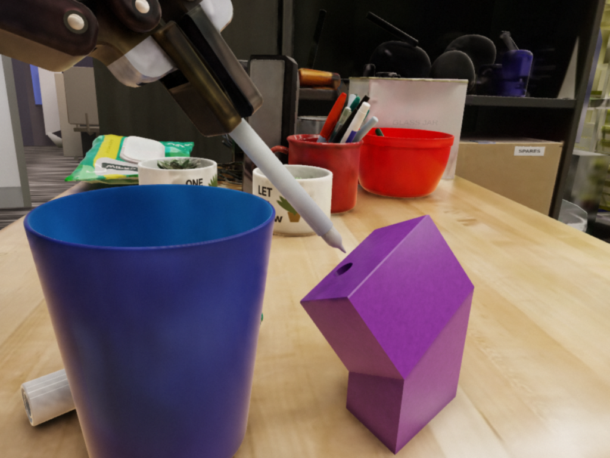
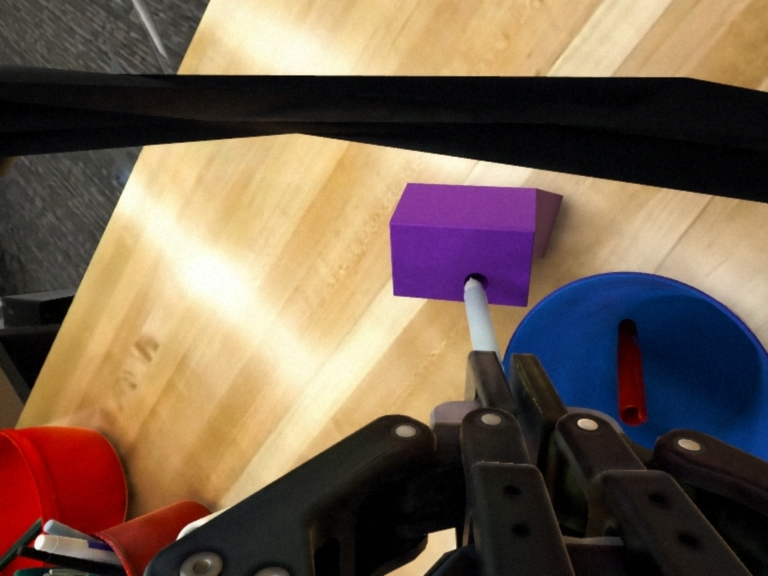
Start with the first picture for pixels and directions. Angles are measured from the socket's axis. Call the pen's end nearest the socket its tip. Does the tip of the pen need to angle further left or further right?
Further left
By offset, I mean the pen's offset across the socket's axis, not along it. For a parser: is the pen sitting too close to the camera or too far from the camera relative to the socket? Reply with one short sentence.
It is too close to the camera.
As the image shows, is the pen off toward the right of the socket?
Yes
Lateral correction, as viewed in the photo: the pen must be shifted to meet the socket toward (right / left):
Left
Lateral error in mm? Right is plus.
5 mm
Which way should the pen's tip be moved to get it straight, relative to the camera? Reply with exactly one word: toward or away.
toward
